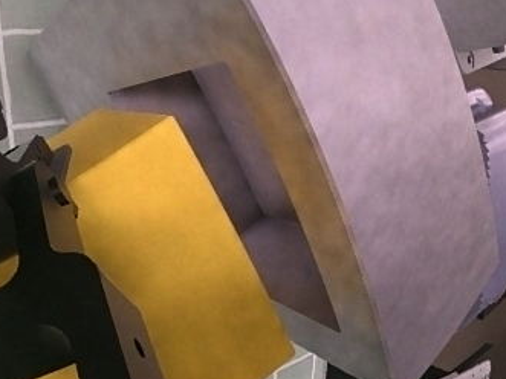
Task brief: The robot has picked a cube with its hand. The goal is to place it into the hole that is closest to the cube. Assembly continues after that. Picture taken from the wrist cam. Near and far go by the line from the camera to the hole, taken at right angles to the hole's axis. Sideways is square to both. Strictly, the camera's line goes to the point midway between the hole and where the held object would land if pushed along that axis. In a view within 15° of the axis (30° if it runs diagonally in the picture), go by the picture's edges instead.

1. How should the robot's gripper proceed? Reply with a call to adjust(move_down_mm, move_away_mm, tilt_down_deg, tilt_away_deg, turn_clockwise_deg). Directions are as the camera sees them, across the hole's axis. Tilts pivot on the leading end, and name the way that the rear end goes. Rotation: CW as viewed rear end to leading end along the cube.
adjust(-0.6, -6.6, 1, -6, -1)

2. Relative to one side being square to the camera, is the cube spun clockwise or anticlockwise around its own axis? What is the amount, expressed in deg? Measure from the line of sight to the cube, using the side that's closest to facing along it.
clockwise, 25°

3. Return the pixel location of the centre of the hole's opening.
[211, 196]

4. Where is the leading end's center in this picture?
[188, 216]

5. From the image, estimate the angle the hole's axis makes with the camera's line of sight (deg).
69°

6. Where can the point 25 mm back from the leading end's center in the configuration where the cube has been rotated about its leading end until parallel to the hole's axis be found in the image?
[115, 268]

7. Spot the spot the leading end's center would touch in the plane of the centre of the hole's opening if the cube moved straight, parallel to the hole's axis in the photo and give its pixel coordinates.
[206, 203]
